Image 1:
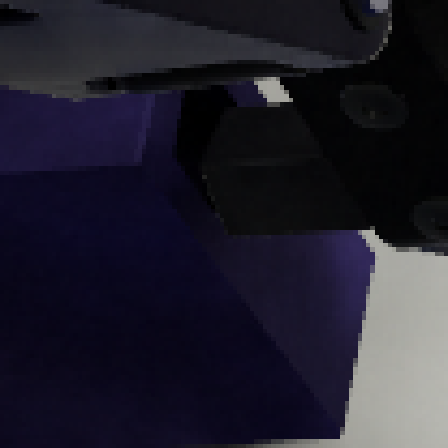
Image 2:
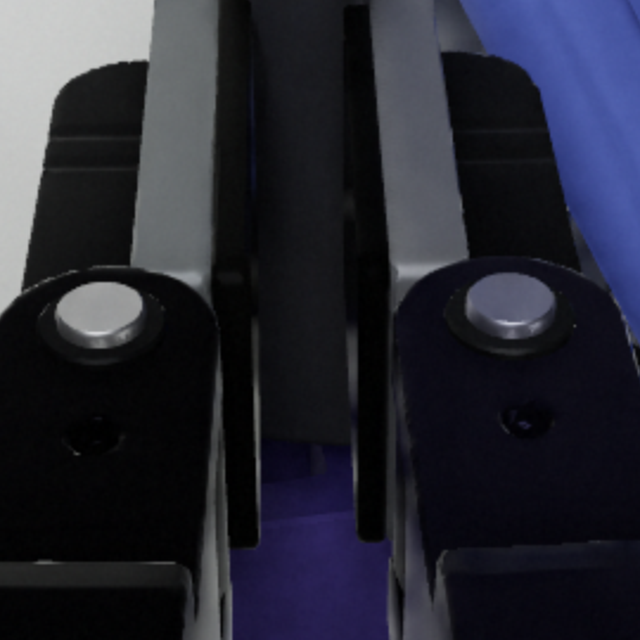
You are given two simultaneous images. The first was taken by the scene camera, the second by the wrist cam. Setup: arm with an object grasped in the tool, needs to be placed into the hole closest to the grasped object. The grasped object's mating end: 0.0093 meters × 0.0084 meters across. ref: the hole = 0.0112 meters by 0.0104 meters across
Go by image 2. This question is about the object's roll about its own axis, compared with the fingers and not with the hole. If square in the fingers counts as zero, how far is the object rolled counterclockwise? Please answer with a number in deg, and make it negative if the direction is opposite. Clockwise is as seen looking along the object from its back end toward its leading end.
-10
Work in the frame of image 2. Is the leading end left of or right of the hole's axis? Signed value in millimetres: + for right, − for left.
5.1
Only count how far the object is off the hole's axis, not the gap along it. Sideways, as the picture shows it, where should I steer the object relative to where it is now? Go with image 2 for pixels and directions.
Further left
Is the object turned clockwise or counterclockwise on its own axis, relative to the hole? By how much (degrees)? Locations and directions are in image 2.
Clockwise, 20 degrees
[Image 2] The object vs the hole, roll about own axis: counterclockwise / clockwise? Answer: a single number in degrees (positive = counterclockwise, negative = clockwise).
-20
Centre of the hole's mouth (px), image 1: (206, 130)
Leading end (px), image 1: (224, 171)
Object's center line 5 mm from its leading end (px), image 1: (278, 167)
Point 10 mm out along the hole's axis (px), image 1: (313, 123)
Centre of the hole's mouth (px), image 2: (251, 446)
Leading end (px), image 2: (312, 415)
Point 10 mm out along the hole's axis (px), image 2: (248, 345)
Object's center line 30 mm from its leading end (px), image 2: (303, 86)
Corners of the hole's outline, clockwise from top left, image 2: (176, 418), (307, 402), (330, 475), (191, 492)
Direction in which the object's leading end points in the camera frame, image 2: [0.02, 0.87, 0.50]
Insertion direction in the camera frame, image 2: [0.01, 0.87, 0.49]
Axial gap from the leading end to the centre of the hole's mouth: 3.0 mm
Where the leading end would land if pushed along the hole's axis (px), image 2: (313, 445)
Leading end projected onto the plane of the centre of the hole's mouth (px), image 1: (191, 174)
